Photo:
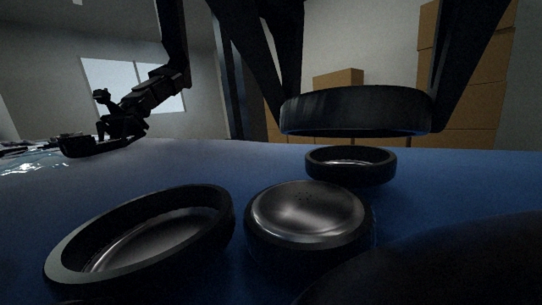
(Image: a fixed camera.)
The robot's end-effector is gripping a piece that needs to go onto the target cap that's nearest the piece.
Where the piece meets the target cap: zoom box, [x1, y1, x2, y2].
[190, 0, 470, 280]
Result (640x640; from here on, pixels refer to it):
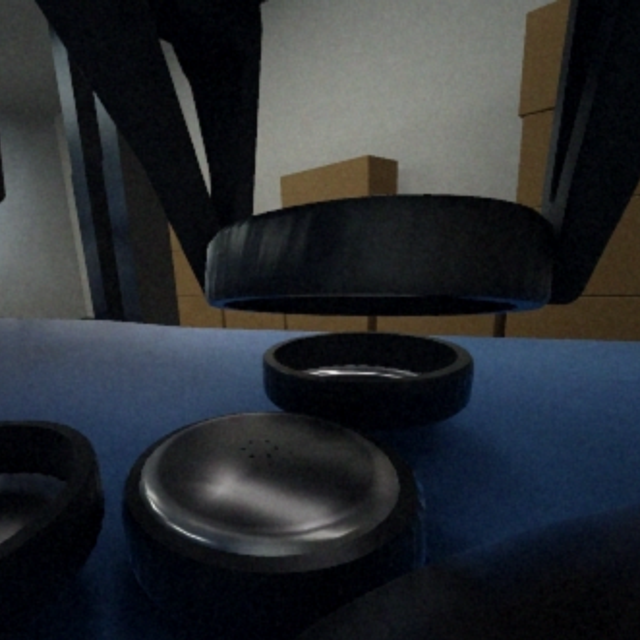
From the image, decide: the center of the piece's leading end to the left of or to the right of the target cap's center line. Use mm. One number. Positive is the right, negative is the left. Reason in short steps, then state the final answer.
Bottom at (351,308), target cap at (259,448)
Gap along the axis ≈ 25.1 mm
Pushed straight on, it lands at (352,427)
Its miss has a component of 93.9 px to the right
Scale that way ≈ 5.11 px/mm
Offset = 93.9 / 5.11 = 18.4 mm
Answer: 18.4
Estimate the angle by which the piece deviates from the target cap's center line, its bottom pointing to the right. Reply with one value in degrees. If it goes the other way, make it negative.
-5
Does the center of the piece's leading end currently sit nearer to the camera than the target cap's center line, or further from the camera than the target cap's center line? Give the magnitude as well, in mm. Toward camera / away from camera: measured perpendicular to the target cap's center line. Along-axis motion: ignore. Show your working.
Bottom at (351,308), target cap at (259,448)
Gap along the axis ≈ 25.1 mm
Pushed straight on, it lands at (352,427)
Its miss has a component of 24.2 px further from the camera
Scale that way ≈ 2.28 px/mm
Offset = 24.2 / 2.28 = 10.6 mm
Answer: 10.6 mm further
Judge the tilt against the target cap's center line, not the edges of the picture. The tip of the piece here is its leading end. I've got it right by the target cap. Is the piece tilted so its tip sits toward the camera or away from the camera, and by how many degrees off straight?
Tip toward the camera, 13°
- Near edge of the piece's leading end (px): (382,293)
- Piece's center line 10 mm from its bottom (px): (354,256)
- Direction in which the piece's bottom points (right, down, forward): [-0.04, 1.00, 0.04]
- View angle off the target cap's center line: 62°
